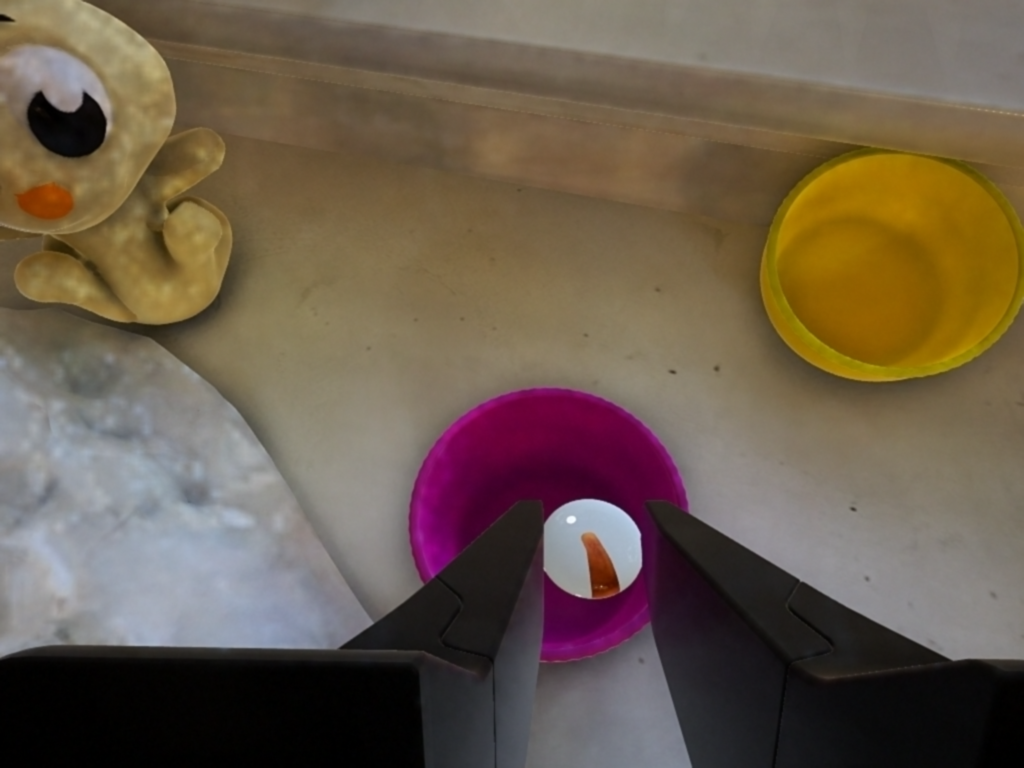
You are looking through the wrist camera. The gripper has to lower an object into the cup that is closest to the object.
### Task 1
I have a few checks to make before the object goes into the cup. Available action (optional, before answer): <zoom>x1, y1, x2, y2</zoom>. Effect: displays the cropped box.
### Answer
<zoom>250, 198, 820, 768</zoom>
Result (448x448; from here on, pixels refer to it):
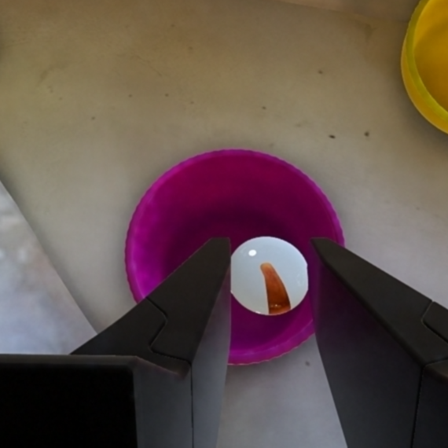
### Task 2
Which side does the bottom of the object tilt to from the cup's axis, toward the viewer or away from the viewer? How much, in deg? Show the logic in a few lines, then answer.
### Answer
If it were straight, the object would be seen about 15° from end-on
It's seen about 27° from end-on
Its top leans 27 - 15 = 12° away from the viewer, so its bottom points toward the viewer
Final answer: 12° toward
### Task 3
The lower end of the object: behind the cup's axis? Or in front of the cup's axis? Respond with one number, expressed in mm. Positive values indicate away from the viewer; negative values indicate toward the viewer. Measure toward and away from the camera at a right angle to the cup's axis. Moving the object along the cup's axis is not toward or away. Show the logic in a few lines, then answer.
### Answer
Bottom at (267, 280), cup at (234, 244)
Gap along the axis ≈ 17.2 mm
Pushed straight in, it lands at (263, 298)
Its miss has a component of 49.7 px toward the viewer
Scale that way ≈ 3.81 px/mm
Offset = 49.7 / 3.81 = 13.0 mm
Final answer: -13.0
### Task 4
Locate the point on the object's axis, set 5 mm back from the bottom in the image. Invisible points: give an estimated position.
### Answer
(268, 269)
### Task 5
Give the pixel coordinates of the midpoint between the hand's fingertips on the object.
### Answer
(263, 261)
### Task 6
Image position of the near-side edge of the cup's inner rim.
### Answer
(221, 353)
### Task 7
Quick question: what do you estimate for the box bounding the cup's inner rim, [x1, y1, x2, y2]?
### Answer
[133, 154, 337, 354]
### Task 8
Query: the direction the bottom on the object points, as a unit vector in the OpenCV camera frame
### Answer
[0.03, 0.66, 0.75]
